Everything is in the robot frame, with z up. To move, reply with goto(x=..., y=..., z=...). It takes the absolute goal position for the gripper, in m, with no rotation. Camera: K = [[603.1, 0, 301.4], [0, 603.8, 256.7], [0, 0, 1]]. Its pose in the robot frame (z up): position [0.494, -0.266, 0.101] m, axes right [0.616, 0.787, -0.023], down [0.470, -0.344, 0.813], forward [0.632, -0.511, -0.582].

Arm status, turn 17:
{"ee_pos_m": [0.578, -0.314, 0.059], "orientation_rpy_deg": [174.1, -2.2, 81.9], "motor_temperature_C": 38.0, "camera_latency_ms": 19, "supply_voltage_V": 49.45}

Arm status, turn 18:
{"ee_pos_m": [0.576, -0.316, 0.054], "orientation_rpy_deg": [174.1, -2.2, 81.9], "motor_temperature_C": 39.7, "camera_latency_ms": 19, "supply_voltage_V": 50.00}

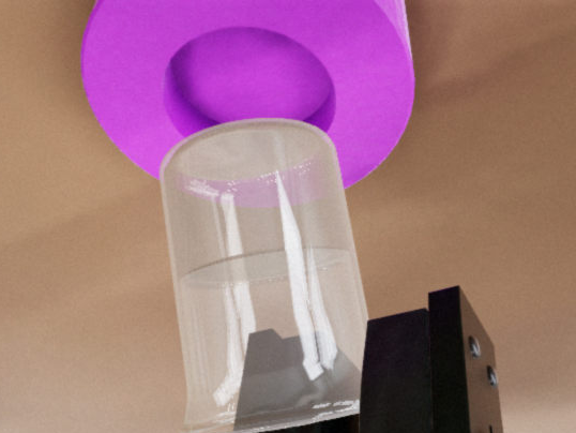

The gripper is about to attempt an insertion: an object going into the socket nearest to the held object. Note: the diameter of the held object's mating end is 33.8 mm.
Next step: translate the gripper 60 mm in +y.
goto(x=0.576, y=-0.256, z=0.054)
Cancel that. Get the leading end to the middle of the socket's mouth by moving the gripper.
goto(x=0.574, y=-0.315, z=0.043)
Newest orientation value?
[174.1, -2.2, 81.9]
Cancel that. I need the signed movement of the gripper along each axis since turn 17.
[-0.002, -0.002, -0.005]
